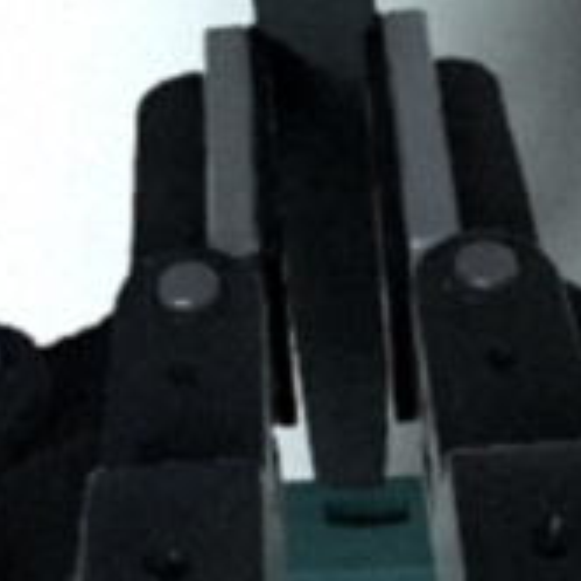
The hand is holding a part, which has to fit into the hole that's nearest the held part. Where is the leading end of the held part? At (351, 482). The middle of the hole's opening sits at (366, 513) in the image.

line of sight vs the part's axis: 31 deg
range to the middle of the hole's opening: 25.0 cm
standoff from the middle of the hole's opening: 5.4 mm
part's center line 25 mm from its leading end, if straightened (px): (341, 343)
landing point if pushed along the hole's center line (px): (352, 511)
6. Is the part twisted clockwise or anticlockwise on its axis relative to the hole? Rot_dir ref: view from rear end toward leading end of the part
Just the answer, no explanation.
clockwise
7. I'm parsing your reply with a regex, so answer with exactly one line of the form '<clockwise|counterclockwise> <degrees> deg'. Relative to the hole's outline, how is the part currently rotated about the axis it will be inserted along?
clockwise 5 deg
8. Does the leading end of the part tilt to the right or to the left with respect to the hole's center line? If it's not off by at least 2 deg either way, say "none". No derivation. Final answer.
none
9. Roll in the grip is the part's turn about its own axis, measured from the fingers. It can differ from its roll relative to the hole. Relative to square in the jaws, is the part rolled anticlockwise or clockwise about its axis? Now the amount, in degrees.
7 deg clockwise
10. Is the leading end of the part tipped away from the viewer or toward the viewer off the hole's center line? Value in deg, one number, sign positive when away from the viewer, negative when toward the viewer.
9
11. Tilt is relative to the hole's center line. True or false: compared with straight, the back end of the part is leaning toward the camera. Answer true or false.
true
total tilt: 9 deg
